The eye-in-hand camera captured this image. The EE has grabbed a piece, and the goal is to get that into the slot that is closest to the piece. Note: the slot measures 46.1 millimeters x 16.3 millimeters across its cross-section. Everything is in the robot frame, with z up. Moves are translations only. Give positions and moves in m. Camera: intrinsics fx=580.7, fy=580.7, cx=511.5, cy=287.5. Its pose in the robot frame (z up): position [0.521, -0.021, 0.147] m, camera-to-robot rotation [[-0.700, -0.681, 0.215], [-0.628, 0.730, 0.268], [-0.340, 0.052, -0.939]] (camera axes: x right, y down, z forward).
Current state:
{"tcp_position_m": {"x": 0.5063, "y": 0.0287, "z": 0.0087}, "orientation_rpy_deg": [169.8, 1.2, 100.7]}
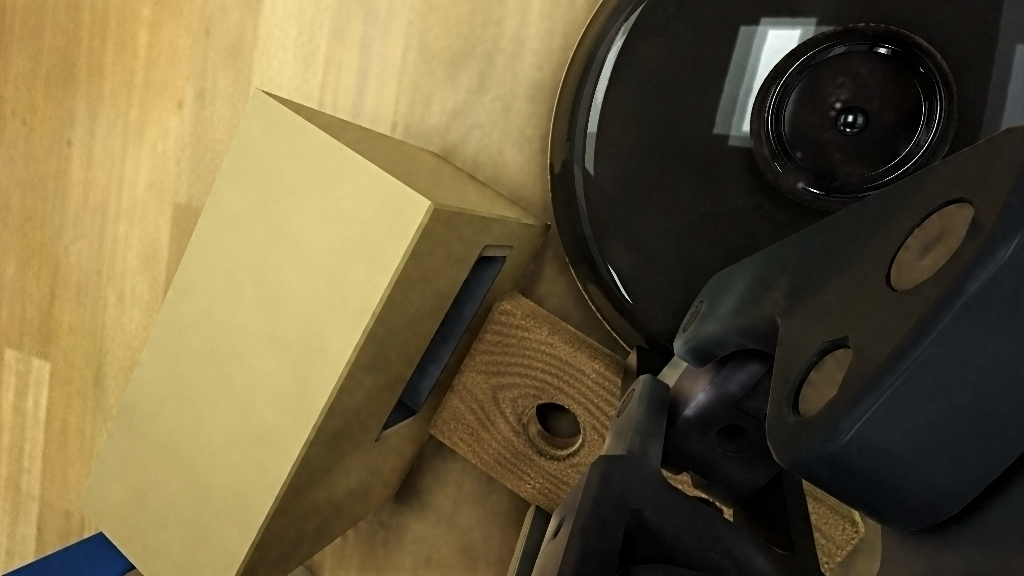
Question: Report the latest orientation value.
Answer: [169.8, 1.2, 100.7]
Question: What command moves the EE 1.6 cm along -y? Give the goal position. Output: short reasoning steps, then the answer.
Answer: Now at {"x": 0.5063, "y": 0.0287, "z": 0.0087}
Move by {"x": 0.0000, "y": -0.0160, "z": 0.0000}
x: 0.5063 + 0.0000 = 0.5063
y: 0.0287 - 0.0160 = 0.0127
z: 0.0087 + 0.0000 = 0.0087
So: {"x": 0.5063, "y": 0.0127, "z": 0.0087}
